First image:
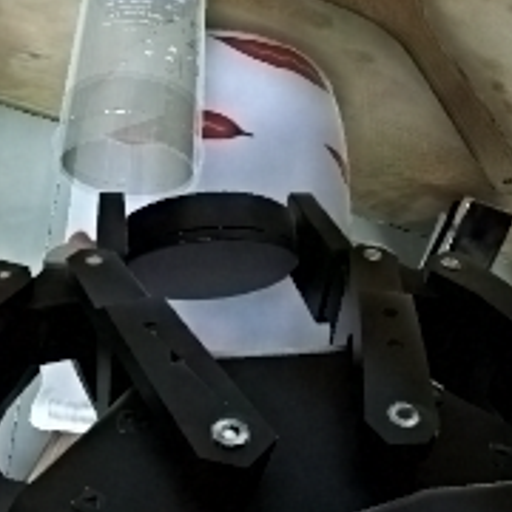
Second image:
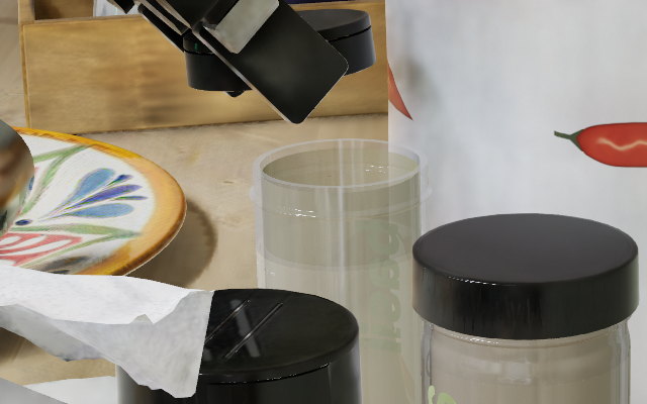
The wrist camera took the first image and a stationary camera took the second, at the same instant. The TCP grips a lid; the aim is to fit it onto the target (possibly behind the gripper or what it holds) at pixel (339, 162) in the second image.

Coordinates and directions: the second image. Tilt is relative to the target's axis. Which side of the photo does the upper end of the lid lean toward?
The left.
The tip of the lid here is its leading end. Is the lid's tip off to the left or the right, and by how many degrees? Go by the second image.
The right, 5°
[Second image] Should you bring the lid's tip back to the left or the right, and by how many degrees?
The left, 5°
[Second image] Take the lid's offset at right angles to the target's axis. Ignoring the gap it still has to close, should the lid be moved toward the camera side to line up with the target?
Yes
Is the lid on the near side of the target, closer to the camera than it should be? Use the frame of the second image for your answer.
No
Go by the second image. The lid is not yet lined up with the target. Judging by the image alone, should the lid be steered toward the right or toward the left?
Toward the right
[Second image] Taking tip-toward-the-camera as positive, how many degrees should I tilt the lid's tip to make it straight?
-5 degrees
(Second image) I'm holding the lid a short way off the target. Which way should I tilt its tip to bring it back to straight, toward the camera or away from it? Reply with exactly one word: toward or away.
away
